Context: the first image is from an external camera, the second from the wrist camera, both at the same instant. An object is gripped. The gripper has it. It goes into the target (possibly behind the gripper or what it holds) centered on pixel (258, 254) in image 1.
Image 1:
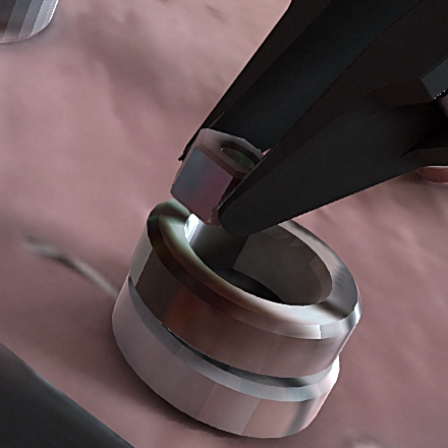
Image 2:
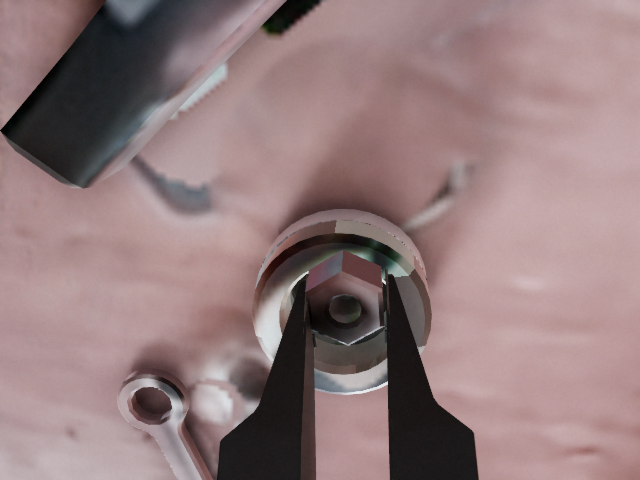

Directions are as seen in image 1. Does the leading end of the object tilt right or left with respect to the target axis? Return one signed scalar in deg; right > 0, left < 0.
-4

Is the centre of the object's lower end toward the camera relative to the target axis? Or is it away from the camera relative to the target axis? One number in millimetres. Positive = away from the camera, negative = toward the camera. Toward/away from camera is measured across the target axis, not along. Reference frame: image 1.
-4.6

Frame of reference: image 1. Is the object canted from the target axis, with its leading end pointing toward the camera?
yes

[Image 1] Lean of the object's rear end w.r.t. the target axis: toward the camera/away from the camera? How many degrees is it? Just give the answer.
away, 4 deg

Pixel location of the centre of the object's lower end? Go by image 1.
(210, 206)

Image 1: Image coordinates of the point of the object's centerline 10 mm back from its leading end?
(240, 154)

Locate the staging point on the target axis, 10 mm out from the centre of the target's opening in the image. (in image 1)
(284, 205)

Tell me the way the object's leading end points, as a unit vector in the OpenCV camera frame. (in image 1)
[-0.42, 0.79, 0.46]

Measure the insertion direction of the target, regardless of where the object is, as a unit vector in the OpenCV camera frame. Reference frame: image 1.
[-0.34, 0.79, 0.52]

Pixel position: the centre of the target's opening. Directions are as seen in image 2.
(340, 320)

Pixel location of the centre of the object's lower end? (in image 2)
(346, 284)

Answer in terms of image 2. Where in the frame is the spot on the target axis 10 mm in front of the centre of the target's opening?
(337, 344)

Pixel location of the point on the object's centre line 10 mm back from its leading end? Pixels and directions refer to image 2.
(344, 311)

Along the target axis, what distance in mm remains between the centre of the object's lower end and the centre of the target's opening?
6.4 mm

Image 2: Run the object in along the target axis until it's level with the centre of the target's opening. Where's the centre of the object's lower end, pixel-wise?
(348, 271)

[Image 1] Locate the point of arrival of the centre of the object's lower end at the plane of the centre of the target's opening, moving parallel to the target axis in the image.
(194, 238)

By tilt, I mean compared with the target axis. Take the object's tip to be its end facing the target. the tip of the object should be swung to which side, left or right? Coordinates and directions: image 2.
right

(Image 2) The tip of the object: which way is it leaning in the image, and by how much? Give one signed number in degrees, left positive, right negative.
2°
